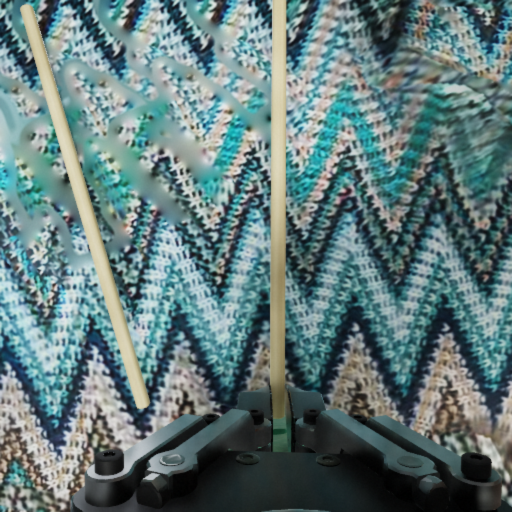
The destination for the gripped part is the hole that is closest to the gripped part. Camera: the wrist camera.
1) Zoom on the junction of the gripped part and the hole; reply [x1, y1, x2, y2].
[230, 330, 350, 450]
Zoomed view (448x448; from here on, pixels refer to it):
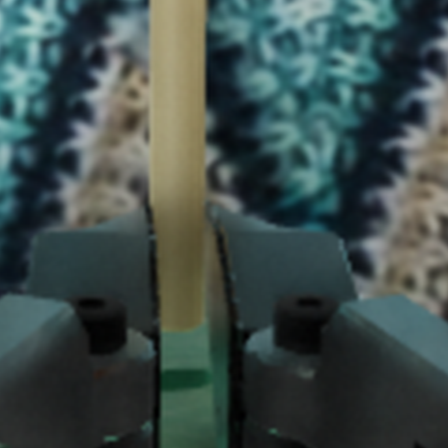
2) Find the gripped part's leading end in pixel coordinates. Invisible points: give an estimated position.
[176, 328]
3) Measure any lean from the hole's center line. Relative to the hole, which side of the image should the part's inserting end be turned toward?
Right
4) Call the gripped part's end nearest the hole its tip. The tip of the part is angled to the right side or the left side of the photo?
It is angled to the left side.
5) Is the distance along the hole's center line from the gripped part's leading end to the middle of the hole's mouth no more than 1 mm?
no
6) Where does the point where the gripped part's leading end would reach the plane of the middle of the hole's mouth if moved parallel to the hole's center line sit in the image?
[179, 369]
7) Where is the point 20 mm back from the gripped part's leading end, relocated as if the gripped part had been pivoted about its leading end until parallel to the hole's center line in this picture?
[162, 149]
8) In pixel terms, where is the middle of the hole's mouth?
[179, 379]
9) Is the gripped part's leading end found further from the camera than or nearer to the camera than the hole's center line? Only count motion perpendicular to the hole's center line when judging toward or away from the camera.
further
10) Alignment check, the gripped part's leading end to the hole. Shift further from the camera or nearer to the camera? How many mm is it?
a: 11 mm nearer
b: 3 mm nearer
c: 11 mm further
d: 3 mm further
b
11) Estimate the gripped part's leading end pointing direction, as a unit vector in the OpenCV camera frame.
[-0.01, 1.00, -0.06]
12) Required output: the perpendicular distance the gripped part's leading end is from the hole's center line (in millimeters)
3
